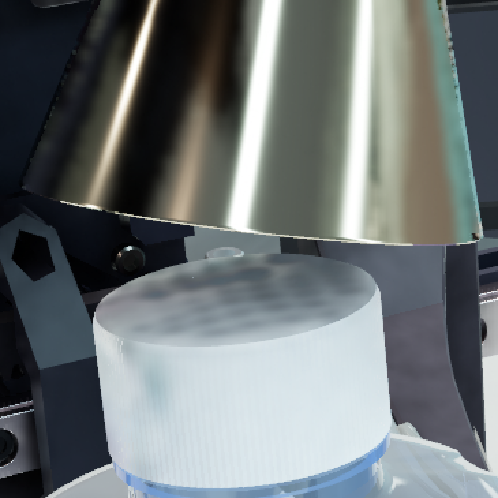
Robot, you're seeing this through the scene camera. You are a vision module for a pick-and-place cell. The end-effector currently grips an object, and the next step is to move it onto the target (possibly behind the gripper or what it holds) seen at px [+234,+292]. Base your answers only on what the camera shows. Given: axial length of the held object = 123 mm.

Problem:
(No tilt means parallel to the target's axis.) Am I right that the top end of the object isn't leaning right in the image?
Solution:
No
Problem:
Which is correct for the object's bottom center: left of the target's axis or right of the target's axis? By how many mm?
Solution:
Right, 3 mm
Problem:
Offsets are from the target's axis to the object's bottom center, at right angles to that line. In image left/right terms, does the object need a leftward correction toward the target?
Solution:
Yes
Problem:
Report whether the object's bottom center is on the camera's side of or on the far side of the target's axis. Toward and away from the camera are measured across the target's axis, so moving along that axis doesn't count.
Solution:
Camera's side
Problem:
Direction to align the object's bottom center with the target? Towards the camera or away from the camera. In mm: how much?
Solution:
Away, 6 mm
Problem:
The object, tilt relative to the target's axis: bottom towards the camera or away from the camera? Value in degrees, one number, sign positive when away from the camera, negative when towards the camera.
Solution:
-11
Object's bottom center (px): [250, 208]
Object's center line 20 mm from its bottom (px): [271, 31]
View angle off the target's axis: 72 degrees
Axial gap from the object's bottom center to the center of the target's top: 12 mm
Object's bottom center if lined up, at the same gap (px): [225, 196]
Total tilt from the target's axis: 16 degrees
